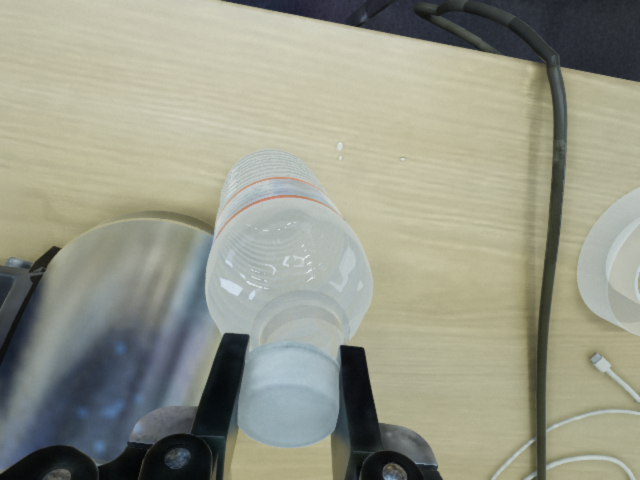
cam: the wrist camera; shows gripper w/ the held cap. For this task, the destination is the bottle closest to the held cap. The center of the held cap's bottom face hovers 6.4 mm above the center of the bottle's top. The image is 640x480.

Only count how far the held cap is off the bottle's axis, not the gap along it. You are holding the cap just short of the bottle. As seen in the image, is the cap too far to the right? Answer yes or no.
No

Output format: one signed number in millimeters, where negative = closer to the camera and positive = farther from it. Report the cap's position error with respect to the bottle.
1.1

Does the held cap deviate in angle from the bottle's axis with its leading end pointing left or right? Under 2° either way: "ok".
Right

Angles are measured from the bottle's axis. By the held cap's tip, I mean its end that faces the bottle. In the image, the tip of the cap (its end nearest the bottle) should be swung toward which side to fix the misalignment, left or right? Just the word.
left

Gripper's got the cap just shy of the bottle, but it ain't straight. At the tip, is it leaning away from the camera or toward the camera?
Toward

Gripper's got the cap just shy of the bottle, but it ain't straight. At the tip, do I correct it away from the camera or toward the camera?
Away
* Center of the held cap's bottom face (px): [289, 379]
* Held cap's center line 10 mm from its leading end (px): [287, 411]
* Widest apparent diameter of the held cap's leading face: 107 px
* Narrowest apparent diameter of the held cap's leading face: 72 px
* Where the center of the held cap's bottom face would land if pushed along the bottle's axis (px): [287, 364]
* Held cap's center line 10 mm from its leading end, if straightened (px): [293, 404]
